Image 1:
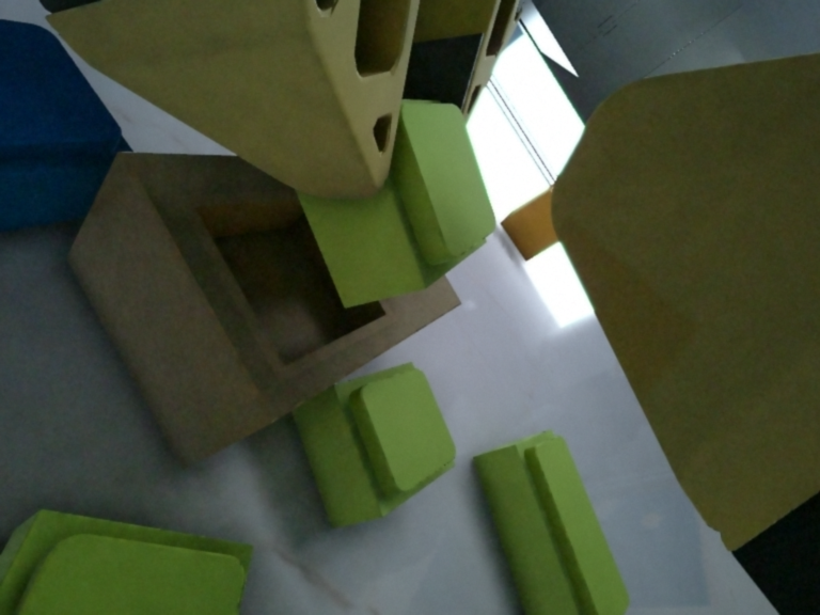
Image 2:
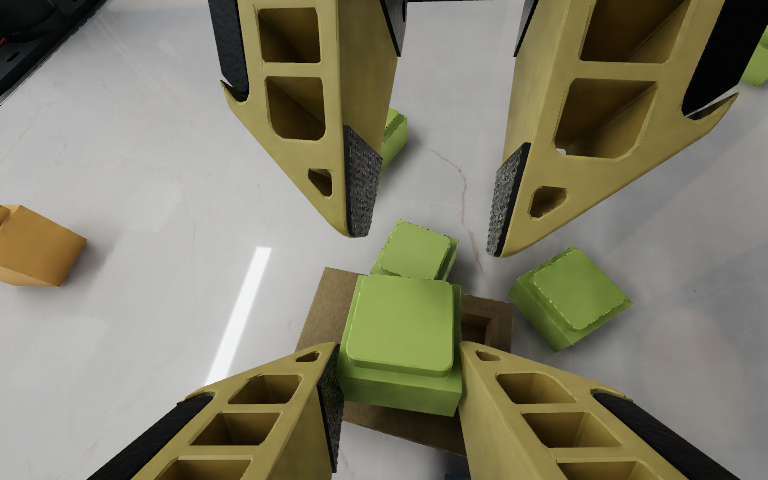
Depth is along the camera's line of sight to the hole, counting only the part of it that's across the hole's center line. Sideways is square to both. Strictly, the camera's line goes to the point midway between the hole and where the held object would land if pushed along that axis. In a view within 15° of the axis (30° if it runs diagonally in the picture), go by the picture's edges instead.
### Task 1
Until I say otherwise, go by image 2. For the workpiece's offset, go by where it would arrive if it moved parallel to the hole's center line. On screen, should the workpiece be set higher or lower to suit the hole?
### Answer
higher

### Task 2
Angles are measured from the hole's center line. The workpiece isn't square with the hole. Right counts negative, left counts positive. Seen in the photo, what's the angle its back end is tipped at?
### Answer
-4°

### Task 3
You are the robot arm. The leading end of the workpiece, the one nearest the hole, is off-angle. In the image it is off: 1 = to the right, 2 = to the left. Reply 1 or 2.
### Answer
2

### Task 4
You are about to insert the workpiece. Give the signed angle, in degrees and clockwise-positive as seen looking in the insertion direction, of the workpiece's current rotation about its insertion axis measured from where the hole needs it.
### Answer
-7°

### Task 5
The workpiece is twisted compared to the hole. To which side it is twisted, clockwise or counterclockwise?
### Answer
Counterclockwise

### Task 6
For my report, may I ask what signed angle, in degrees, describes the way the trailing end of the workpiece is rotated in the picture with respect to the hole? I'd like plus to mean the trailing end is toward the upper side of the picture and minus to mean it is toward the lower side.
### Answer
+16°

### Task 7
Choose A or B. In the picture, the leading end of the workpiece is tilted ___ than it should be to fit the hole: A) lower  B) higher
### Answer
A

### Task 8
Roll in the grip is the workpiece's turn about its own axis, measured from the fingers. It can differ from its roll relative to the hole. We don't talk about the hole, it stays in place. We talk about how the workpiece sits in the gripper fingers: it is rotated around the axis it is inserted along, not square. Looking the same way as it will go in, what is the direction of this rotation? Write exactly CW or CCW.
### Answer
CW

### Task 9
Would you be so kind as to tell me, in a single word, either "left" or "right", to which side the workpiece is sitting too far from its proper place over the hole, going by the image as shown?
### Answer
left
